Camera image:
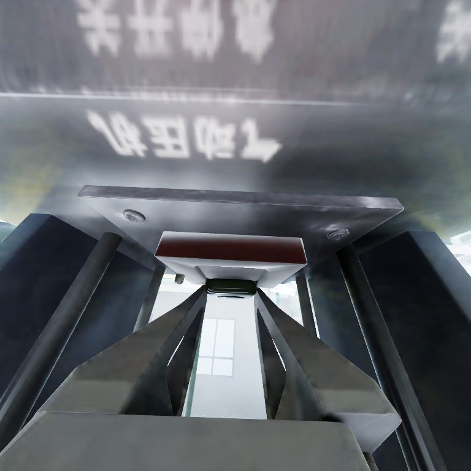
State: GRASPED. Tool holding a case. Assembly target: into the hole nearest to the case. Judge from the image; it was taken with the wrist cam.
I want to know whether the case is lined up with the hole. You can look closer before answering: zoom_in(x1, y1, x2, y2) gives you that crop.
zoom_in(160, 200, 300, 340)
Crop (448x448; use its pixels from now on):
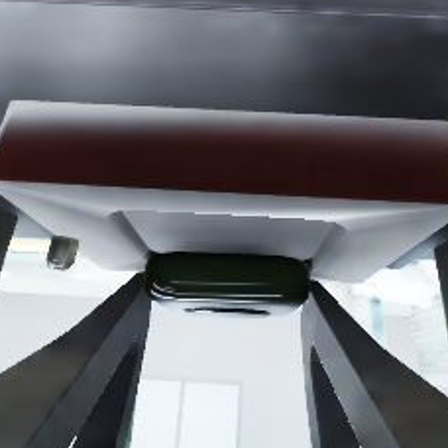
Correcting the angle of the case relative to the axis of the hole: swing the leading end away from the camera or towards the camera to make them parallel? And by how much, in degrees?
Away, 2°
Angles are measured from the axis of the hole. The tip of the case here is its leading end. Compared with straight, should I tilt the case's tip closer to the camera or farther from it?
Farther from the camera.
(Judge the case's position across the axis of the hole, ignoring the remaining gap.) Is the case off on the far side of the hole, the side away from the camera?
Yes
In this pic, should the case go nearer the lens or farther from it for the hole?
Nearer
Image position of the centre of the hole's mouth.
(228,248)
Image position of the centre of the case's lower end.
(229,268)
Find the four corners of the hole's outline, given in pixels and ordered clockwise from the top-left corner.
(95,208), (356,221), (314,275), (146,265)
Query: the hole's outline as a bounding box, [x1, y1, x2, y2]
[95, 208, 356, 275]
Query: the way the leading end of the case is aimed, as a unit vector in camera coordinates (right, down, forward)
[0.03, -0.88, 0.48]
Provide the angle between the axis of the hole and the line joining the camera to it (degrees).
77°
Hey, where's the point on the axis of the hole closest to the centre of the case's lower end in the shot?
(228,254)
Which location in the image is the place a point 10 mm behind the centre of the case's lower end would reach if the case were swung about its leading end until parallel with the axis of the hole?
(226,309)
